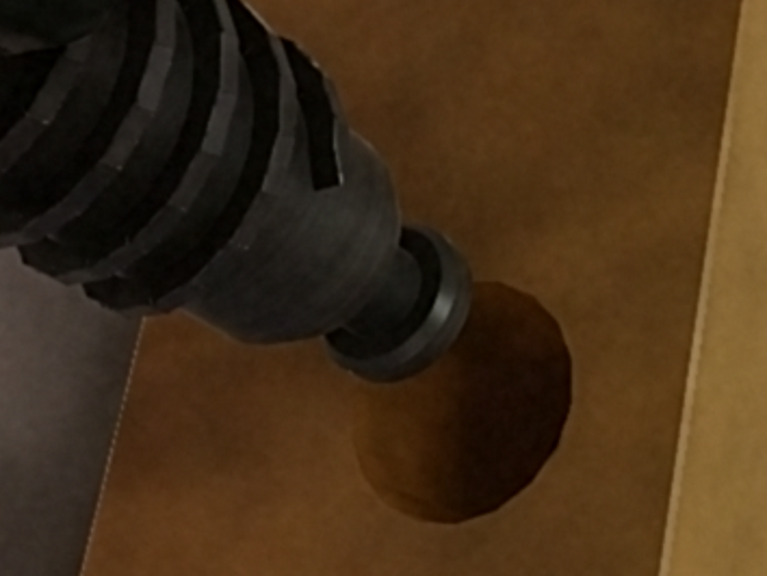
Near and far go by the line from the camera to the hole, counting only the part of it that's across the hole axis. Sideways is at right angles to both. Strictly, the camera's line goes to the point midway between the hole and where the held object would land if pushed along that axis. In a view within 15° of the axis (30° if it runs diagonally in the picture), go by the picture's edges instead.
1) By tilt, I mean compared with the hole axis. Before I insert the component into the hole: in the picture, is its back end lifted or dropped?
Lifted
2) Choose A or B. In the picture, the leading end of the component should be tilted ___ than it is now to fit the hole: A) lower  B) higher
B
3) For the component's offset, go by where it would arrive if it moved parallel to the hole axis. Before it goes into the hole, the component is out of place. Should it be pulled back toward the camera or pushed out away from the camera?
Pushed out
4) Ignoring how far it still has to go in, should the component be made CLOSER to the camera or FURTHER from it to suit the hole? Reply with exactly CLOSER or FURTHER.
FURTHER
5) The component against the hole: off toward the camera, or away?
toward the camera
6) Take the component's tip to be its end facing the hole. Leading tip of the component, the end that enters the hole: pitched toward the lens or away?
Toward the lens
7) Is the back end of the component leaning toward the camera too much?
No
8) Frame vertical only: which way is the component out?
Toward the top
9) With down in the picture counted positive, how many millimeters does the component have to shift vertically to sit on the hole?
4 mm
